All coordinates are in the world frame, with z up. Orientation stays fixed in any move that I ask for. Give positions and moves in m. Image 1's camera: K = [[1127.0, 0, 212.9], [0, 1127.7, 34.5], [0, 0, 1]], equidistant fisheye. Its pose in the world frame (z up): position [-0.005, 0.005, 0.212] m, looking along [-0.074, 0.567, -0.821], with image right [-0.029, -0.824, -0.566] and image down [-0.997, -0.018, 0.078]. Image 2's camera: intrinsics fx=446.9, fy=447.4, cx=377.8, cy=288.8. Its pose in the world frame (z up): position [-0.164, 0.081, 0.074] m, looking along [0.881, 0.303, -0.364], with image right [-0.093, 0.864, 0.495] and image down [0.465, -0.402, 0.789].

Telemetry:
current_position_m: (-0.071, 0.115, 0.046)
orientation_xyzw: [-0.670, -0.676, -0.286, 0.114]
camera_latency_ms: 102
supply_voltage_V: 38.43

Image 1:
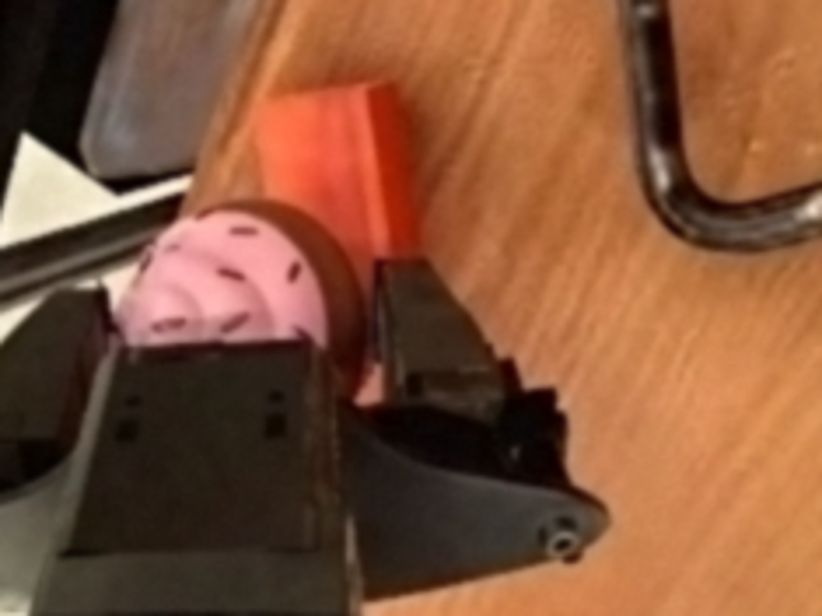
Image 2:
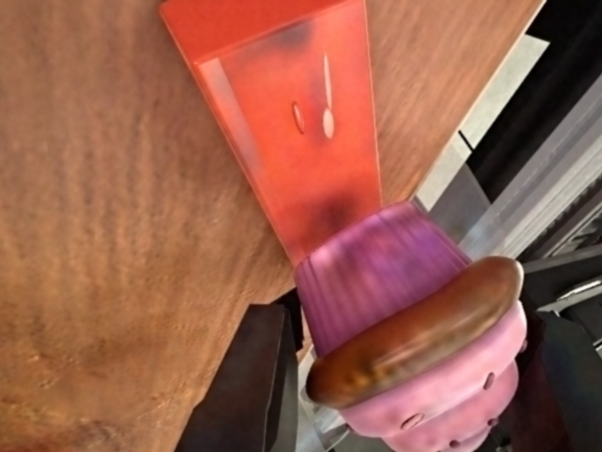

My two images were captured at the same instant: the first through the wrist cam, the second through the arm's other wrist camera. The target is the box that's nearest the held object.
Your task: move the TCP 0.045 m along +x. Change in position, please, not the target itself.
(0.045, 0.000, 0.000)
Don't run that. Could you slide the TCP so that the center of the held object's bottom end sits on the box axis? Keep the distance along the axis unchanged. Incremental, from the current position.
(0.002, 0.001, 0.000)
